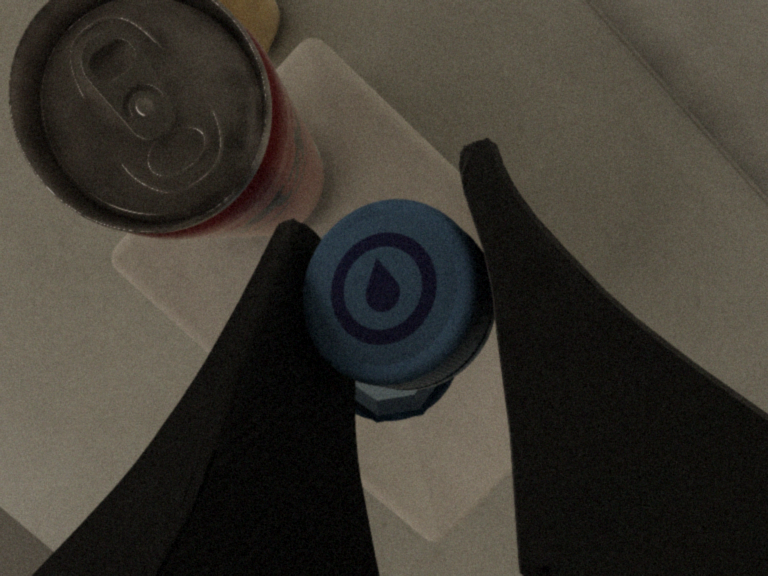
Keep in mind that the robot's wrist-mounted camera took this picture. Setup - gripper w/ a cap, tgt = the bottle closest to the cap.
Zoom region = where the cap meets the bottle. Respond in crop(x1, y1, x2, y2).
crop(70, 40, 540, 510)
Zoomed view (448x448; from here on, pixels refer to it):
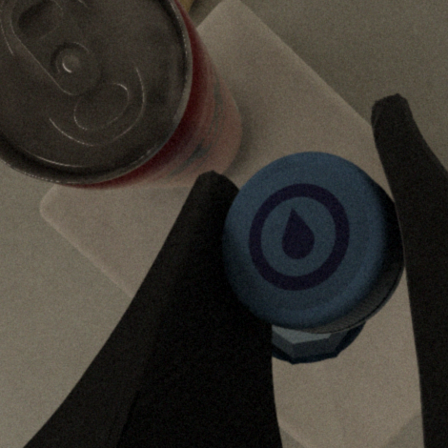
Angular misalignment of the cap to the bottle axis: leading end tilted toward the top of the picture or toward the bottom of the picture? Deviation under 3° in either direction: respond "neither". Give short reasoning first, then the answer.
Leading end at [324, 249]
10 mm back along its center line: [304, 239]
If it were straight, that would be at [330, 257]
The difference has a component of 16.8 px toward the top of the picture
At about 5.8 px/mm, that's 16.8 / 5.8 = 2.9 mm
Its rear end leans asin(2.9 / 10) = 17° that way, so its leading end points toward the bottom of the picture
Final answer: Down
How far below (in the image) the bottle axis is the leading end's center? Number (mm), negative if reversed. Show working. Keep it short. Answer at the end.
Leading end at [324, 249], bottle at [305, 308]
Gap along the axis ≈ 12.0 mm
Pushed straight on, it lands at [319, 242]
Its miss has a component of 66.5 px toward the top of the picture
Scale that way ≈ 4.58 px/mm
Offset = 66.5 / 4.58 = 14.5 mm
Final answer: -14.5
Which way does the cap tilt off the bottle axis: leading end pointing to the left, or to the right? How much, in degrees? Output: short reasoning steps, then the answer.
Leading end at [324, 249]
10 mm back along its center line: [304, 239]
If it were straight, that would be at [330, 257]
The difference has a component of 24.8 px to the left
At about 5.84 px/mm, that's 24.8 / 5.84 = 4.2 mm
Its rear end leans asin(4.2 / 10) = 25° that way, so its leading end points to the right
Final answer: 25° right
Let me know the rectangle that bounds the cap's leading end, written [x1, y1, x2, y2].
[251, 170, 406, 333]
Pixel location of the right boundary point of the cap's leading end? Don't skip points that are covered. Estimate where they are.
[407, 242]
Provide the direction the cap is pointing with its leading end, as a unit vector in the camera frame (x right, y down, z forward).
[0.39, 0.20, 0.90]
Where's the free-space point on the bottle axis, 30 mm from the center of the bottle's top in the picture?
[315, 356]
